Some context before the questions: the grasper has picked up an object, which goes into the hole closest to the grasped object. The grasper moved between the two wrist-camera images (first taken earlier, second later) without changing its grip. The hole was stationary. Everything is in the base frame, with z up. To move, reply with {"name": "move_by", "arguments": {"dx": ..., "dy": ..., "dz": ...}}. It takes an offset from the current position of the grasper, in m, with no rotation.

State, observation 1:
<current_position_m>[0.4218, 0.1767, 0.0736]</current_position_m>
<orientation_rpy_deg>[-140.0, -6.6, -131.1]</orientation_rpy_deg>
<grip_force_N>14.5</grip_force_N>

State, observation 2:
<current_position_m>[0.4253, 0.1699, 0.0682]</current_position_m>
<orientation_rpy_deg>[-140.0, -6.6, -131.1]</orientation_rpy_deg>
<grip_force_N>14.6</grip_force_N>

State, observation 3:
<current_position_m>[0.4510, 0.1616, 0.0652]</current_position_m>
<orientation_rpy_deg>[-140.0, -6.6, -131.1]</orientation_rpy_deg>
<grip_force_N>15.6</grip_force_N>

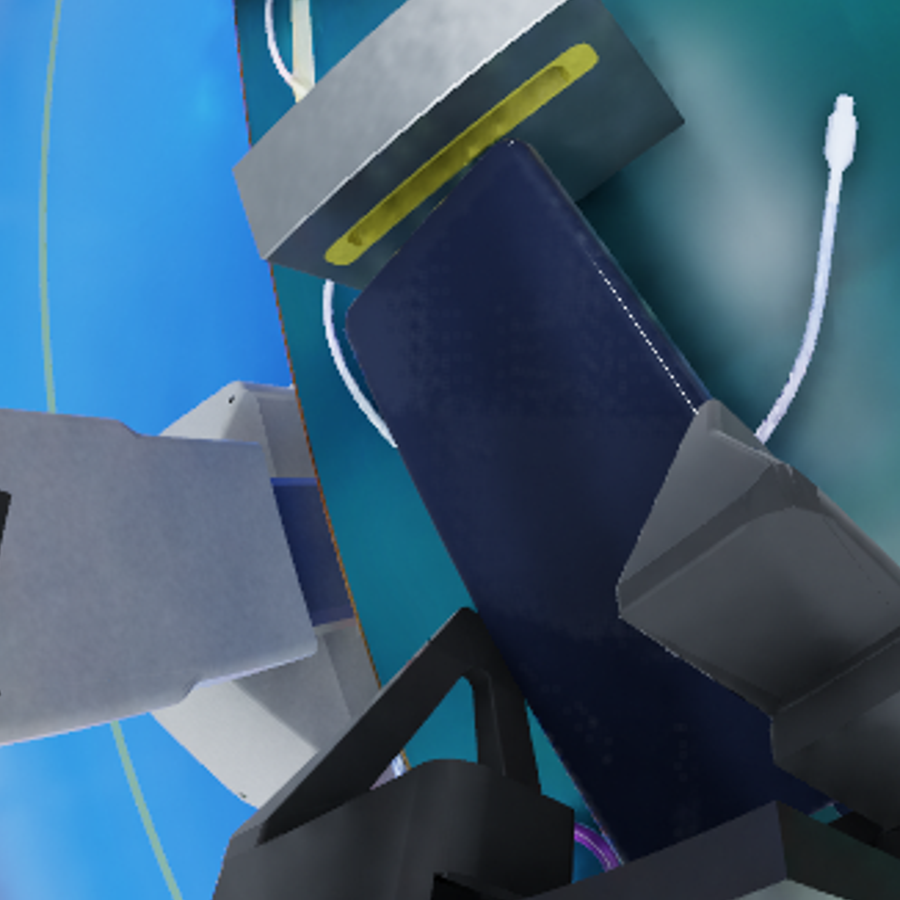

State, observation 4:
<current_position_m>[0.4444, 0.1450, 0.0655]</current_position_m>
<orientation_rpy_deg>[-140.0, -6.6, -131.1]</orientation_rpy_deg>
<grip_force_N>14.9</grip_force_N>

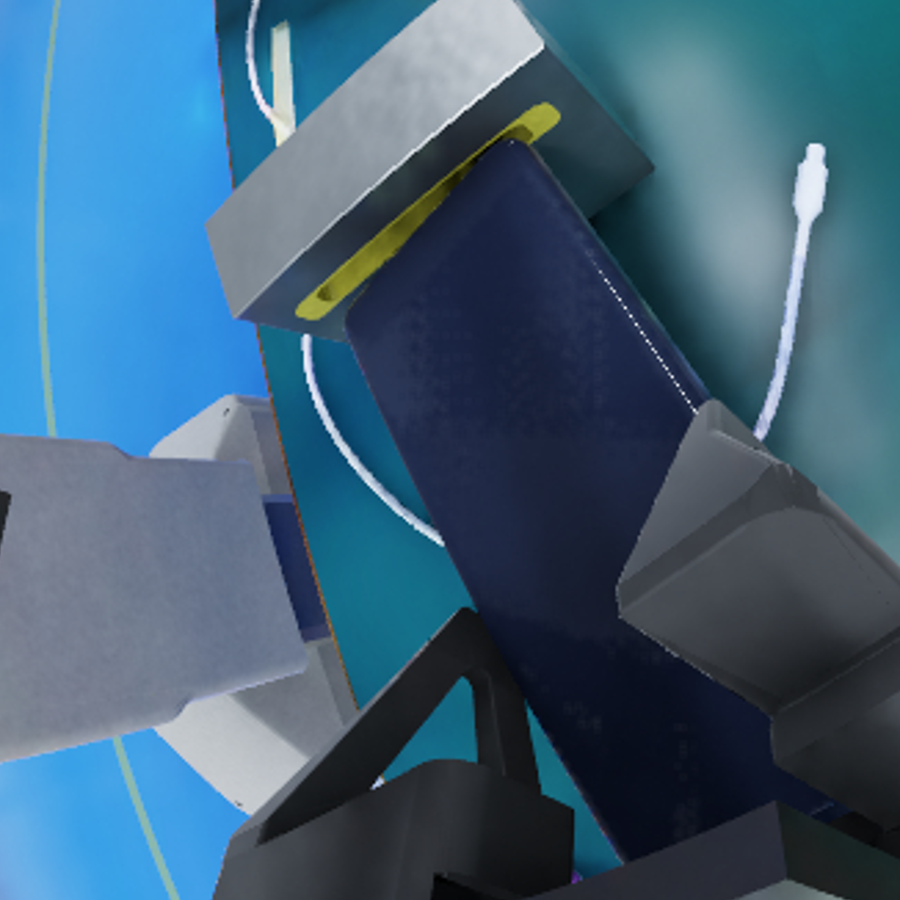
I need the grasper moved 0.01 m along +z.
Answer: {"name": "move_by", "arguments": {"dx": 0.0000, "dy": 0.0000, "dz": 0.0100}}
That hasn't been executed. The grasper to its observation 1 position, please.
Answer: {"name": "move_by", "arguments": {"dx": -0.0226, "dy": 0.0317, "dz": 0.0081}}
